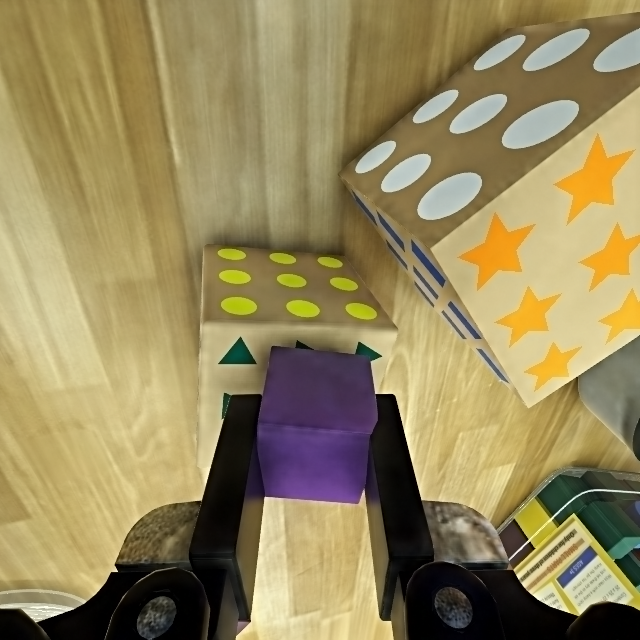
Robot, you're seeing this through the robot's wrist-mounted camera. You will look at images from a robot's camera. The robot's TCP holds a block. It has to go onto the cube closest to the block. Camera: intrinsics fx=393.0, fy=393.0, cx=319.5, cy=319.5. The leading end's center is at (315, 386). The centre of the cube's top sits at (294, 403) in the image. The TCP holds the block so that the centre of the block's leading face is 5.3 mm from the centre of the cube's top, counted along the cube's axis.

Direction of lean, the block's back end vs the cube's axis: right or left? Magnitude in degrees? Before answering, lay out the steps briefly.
Leading end at (315, 386)
20 mm back along its center line: (313, 448)
If it were straight, that would be at (335, 444)
The difference has a component of 21.8 px left
At about 4.39 px/mm, that's 21.8 / 4.39 = 5.0 mm
Its back end leans asin(5.0 / 20) = 14° that way, so its leading end points right
=> left, 14°
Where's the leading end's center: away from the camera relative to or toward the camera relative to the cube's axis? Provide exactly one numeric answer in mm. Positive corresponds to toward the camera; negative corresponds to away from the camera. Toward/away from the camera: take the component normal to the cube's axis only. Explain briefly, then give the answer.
Leading end at (315, 386), cube at (294, 403)
Gap along the axis ≈ 5.3 mm
Pushed straight on, it lands at (310, 373)
Its miss has a component of 23.8 px toward the camera
Scale that way ≈ 2.54 px/mm
Offset = 23.8 / 2.54 = 9.4 mm
=> 9.4
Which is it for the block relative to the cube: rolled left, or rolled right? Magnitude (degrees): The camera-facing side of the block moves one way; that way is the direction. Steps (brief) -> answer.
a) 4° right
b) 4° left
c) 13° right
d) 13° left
Across its leading end, its midline runs from (268, 381) to (360, 390)
Matched to the cube, that would run from (269, 379) to (360, 393)
So it's rolled about 4° left
=> b
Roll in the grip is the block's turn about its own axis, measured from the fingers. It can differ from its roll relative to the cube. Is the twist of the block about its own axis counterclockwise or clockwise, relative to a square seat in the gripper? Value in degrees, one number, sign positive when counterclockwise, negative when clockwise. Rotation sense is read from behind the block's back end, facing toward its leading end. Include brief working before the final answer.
Across its leading end, its midline runs from (268, 381) to (360, 390)
Square in the fingers, that would run from (268, 386) to (361, 386)
So it's rolled about 8° clockwise
=> -8
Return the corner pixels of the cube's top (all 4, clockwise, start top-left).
(203, 324), (401, 330), (357, 458), (196, 471)
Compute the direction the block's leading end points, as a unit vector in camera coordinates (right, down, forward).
[0.01, -0.57, 0.82]
